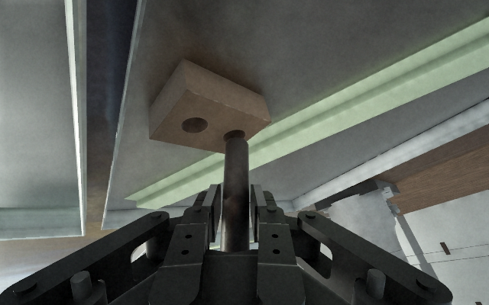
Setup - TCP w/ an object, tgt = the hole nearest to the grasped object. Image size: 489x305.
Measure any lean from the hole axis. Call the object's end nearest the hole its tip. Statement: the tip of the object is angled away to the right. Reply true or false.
true
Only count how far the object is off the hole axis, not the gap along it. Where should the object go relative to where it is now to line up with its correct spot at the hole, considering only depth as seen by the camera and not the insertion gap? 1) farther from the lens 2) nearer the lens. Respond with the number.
1
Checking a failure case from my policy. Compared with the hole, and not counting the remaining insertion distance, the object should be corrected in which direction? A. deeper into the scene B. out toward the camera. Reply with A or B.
A
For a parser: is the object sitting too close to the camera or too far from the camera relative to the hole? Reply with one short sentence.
It is too close to the camera.
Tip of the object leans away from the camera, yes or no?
No
